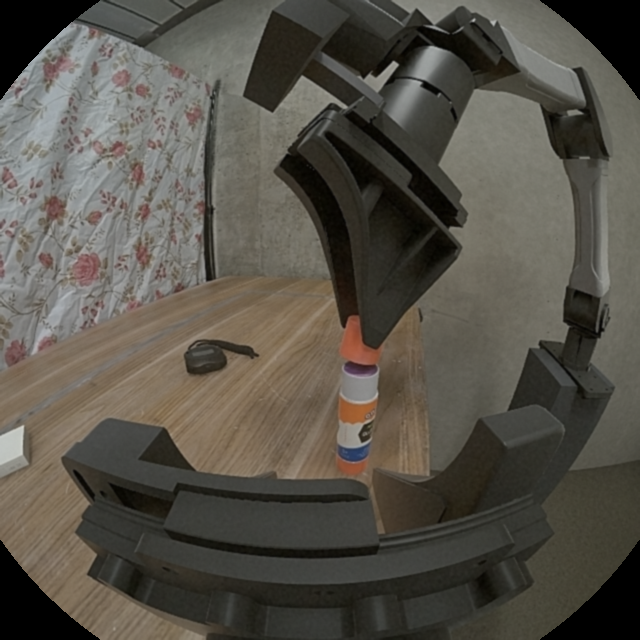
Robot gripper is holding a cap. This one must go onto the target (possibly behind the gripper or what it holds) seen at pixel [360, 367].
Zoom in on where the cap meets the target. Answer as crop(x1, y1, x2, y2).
crop(310, 320, 410, 420)
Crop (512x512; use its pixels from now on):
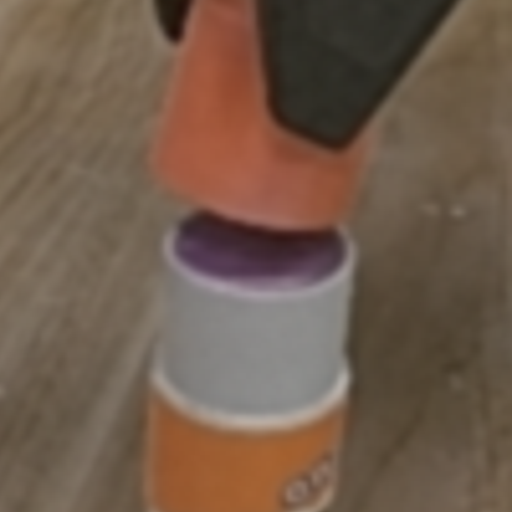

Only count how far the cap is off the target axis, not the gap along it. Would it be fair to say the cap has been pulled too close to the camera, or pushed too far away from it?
pushed

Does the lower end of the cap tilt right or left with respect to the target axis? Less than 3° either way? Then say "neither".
left

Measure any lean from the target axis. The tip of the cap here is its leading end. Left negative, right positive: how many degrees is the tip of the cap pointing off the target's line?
-11.1°

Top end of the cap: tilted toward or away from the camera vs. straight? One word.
away
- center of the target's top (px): (260, 244)
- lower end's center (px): (249, 184)
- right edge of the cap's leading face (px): (348, 208)
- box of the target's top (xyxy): [164, 199, 356, 295]
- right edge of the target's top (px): (356, 250)
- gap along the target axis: 4.7 mm
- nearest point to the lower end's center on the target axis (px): (262, 212)
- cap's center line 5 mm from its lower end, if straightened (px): (252, 150)
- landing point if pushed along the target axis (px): (247, 215)
